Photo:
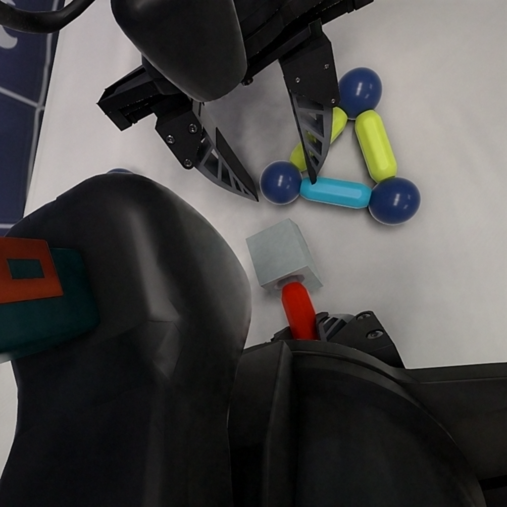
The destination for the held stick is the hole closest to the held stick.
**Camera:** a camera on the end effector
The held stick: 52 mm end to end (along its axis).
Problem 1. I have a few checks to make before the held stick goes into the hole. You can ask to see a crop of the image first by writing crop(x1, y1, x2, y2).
crop(260, 250, 360, 350)
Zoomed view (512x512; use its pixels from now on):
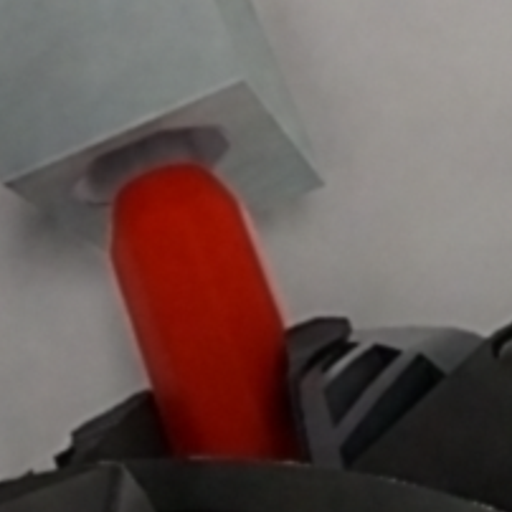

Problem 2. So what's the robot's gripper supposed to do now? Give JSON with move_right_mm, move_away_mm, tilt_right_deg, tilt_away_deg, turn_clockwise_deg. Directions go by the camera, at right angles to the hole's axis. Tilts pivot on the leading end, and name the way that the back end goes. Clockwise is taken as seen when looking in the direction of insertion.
{"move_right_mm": -0.2, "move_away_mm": -0.5, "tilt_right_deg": 0, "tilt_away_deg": 3, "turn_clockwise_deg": 0}

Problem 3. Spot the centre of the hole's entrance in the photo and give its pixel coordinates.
(153, 167)

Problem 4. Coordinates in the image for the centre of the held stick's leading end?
(160, 185)

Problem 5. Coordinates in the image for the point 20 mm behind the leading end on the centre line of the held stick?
(210, 326)

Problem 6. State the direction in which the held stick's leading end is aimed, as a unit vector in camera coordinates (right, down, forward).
[-0.24, -0.83, 0.51]

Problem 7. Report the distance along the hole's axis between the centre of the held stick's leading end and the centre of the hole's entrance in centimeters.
0.3 cm

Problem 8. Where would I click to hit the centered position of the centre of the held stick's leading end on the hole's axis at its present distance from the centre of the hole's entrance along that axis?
(159, 184)

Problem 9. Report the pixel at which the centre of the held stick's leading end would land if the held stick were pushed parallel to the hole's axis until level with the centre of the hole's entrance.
(154, 167)
